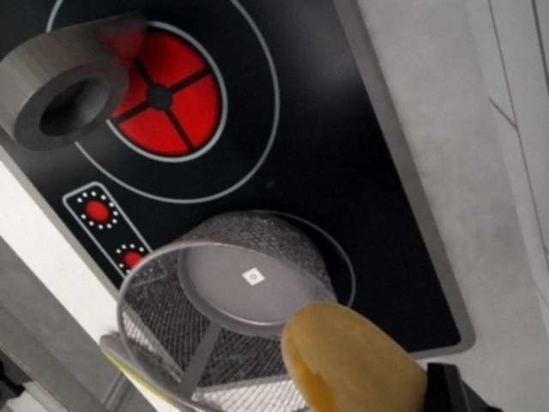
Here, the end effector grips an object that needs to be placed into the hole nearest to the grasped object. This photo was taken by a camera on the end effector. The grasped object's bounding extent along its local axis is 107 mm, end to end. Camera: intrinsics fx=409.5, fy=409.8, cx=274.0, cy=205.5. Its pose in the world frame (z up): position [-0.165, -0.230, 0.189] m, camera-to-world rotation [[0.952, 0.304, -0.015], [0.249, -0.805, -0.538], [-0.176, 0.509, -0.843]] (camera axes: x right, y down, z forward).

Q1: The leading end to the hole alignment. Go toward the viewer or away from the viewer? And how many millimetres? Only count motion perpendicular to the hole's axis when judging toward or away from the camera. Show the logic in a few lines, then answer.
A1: Leading end at (293, 315), hole at (76, 108)
Gap along the axis ≈ 105.7 mm
Pushed straight in, it lands at (85, 79)
Its miss has a component of 18.2 px toward the viewer
Scale that way ≈ 1.57 px/mm
Offset = 18.2 / 1.57 = 11.6 mm
=> away, 11.6 mm
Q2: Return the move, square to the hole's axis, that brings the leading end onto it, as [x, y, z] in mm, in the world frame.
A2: [-5.2, -13.2, -3.3]
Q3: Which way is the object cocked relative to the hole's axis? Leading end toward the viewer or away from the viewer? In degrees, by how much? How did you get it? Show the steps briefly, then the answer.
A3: Leading end at (293, 315)
30 mm back along its center line: (359, 378)
If it were straight, that would be at (354, 385)
The difference has a component of 1.2 px away from the viewer
At about 1.25 px/mm, that's 1.2 / 1.25 = 1.0 mm
Its back end leans asin(1.0 / 30) = 2° that way, so its leading end points toward the viewer
=> toward, 2°
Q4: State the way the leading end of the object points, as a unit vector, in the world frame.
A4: [-0.90, 0.38, -0.22]
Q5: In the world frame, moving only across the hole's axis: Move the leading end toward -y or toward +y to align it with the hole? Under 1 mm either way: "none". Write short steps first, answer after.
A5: Move to the right ≈ -8.8 mm, along [0.50, 0.62, -0.61]
Move away from the viewer ≈ 11.6 mm, along [-0.07, -0.67, -0.74]
y: -8.8 × 0.62 + 11.6 × -0.67 = -13.2 mm
=> -y
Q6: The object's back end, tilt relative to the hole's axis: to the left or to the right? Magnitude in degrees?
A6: right, 5°
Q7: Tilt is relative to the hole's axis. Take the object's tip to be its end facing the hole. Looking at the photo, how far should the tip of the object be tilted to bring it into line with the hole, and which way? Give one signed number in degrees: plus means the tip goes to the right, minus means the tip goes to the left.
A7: 5°
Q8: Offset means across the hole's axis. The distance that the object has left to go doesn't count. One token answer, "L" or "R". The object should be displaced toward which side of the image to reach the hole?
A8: L
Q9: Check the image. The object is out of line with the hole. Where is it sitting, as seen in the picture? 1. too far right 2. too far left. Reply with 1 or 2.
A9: 1
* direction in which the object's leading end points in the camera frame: [-0.72, -0.69, 0.00]
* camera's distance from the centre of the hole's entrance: 16.9 cm
